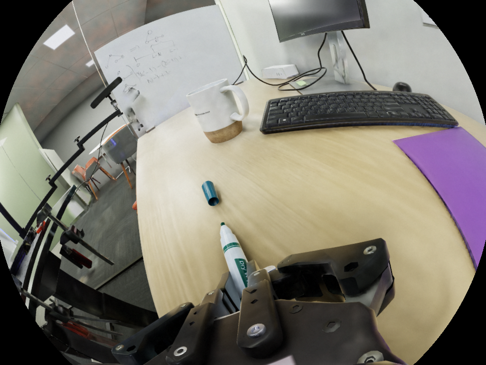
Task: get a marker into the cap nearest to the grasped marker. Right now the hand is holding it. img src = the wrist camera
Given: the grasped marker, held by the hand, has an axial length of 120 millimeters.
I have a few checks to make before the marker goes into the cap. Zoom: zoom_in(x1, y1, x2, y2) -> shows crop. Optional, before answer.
zoom_in(160, 180, 260, 280)
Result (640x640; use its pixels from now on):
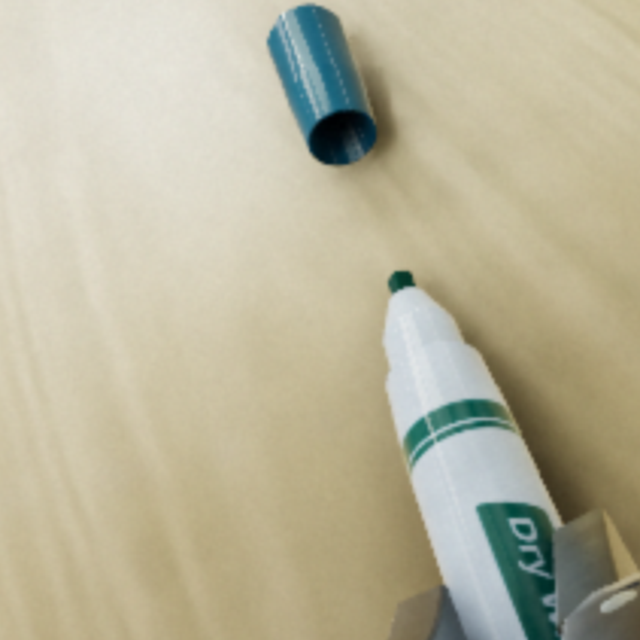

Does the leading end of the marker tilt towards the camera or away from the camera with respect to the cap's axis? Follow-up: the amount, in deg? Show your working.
If it were straight, the marker would be seen about 48° from end-on
It's seen about 45° from end-on
Its rear end leans 48 - 45 = 3° towards the camera, so its leading end points away from the camera
So: Away, 3°

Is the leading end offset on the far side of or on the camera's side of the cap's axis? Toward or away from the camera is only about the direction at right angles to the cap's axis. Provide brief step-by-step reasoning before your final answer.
Leading end at (395, 275), cap at (342, 138)
Gap along the axis ≈ 33.8 mm
Pushed straight in, it lands at (348, 153)
Its miss has a component of 16.2 px away from the camera
Scale that way ≈ 3.96 px/mm
Offset = 16.2 / 3.96 = 4.1 mm
So: Far side

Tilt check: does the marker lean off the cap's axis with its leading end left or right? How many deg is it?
Right, 1°
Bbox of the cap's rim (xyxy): [309, 110, 375, 164]
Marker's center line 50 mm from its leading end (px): (483, 508)
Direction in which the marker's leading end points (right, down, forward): [-0.33, -0.49, 0.81]
